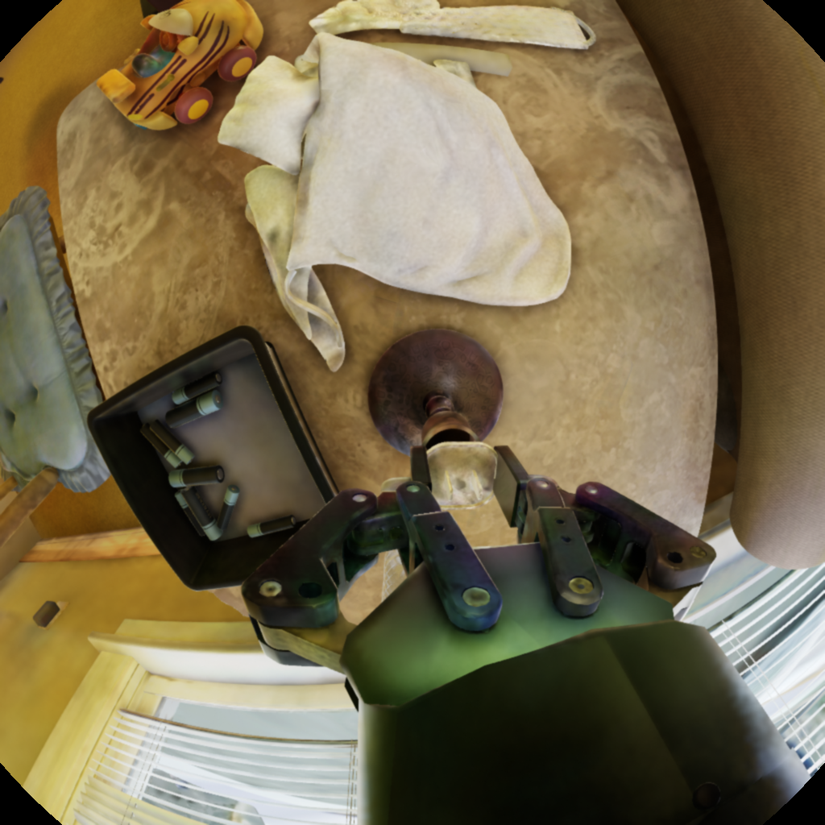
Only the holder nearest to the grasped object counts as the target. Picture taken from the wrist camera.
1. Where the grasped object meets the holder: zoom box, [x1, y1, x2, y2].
[390, 380, 540, 530]
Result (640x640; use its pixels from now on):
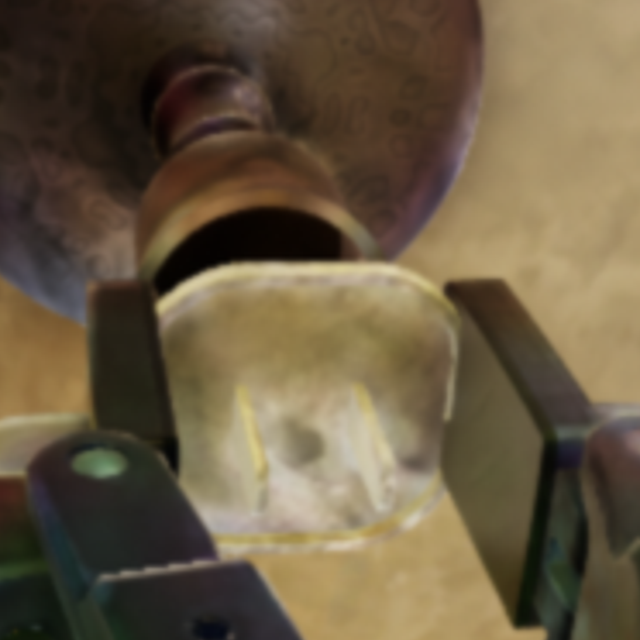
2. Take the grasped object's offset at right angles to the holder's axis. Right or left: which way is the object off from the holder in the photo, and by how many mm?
Right, 1.0 mm
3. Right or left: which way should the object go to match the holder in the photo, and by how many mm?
Left, 1.0 mm
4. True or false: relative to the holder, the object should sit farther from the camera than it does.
False
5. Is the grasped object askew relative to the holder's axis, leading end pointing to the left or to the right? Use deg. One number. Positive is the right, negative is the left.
-1
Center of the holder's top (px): (262,318)
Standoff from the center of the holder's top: 3.7 mm
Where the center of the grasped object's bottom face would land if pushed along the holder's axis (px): (291,389)
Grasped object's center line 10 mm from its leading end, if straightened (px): (308,450)
